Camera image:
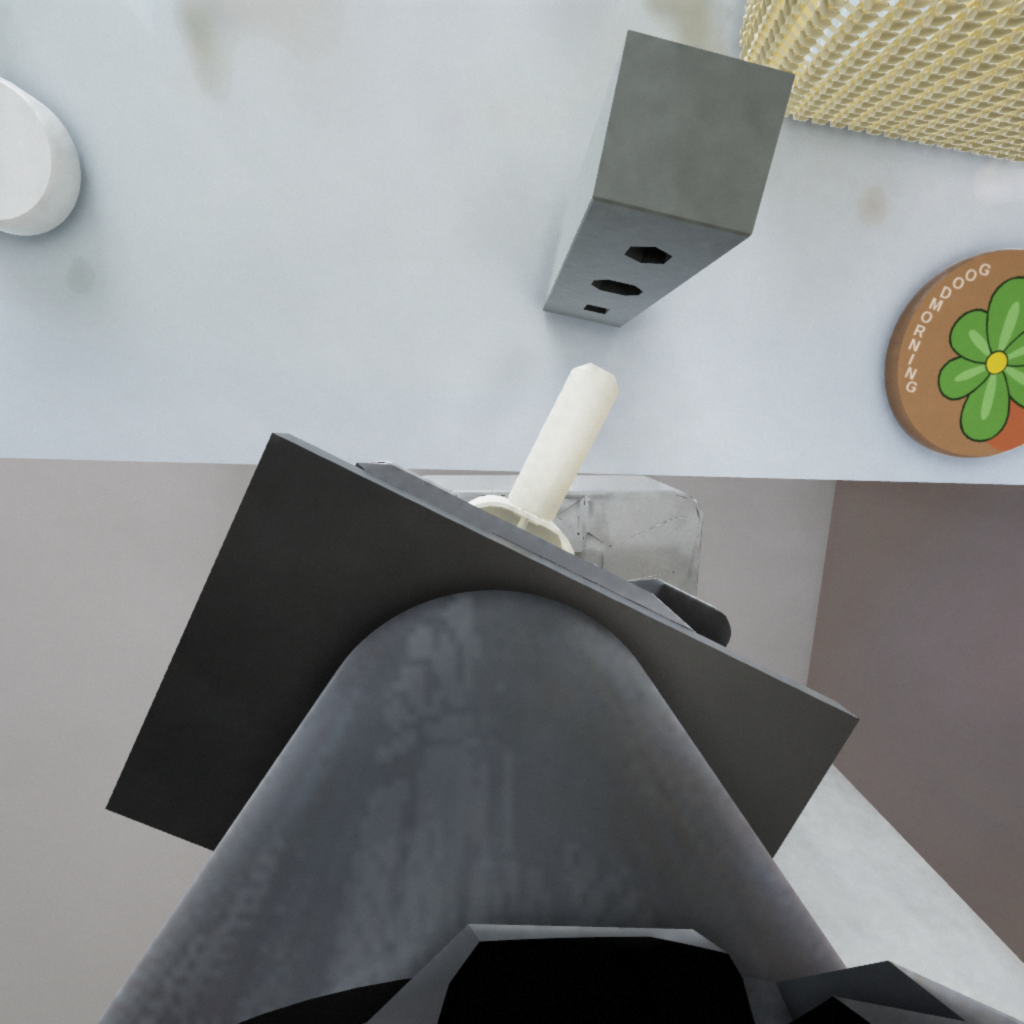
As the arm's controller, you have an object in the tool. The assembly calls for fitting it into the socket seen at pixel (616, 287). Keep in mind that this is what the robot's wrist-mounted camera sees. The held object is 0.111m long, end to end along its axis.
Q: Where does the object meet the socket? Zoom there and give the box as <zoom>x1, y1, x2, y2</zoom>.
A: <zoom>400, 240, 780, 620</zoom>
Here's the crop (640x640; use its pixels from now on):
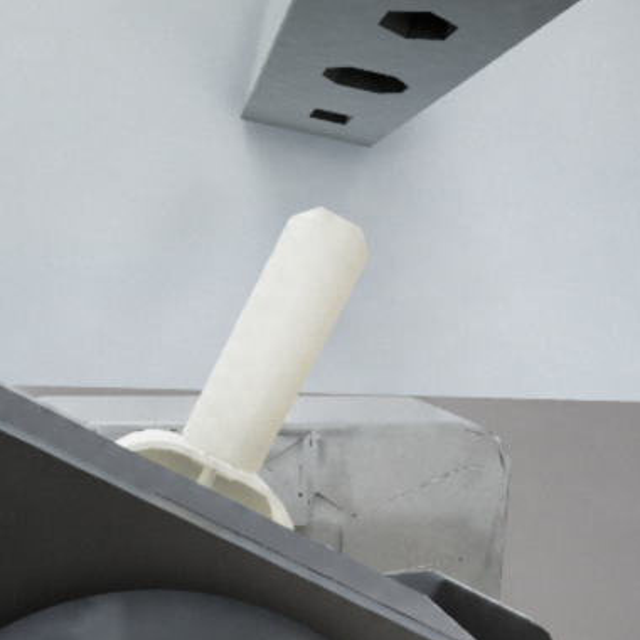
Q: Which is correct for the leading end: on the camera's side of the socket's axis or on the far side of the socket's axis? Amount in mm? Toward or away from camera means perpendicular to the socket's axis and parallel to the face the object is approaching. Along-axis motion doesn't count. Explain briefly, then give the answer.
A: Leading end at (338, 219), socket at (365, 80)
Gap along the axis ≈ 30.7 mm
Pushed straight in, it lands at (375, 56)
Its miss has a component of 26.0 px towards the camera
Scale that way ≈ 1.56 px/mm
Offset = 26.0 / 1.56 = 16.7 mm
Final answer: camera's side, 16.7 mm
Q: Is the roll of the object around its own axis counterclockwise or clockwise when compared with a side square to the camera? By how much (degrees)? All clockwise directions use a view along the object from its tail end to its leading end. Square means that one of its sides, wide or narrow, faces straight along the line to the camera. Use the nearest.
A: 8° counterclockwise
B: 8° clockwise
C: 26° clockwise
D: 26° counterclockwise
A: B
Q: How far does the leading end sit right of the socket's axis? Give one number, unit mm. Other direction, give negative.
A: 0.9
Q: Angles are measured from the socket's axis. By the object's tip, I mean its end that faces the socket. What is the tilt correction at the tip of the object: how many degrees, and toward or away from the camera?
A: 6° toward the camera
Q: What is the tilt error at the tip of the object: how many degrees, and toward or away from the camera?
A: 6° away from the camera
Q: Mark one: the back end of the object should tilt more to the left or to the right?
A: right
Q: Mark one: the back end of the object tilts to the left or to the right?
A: left
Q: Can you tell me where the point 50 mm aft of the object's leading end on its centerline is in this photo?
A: (224, 443)
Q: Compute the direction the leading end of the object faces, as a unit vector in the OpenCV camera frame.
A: [0.45, -0.89, -0.10]
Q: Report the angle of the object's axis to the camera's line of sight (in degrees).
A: 77°
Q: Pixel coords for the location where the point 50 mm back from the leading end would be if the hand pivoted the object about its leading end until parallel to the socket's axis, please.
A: (282, 461)
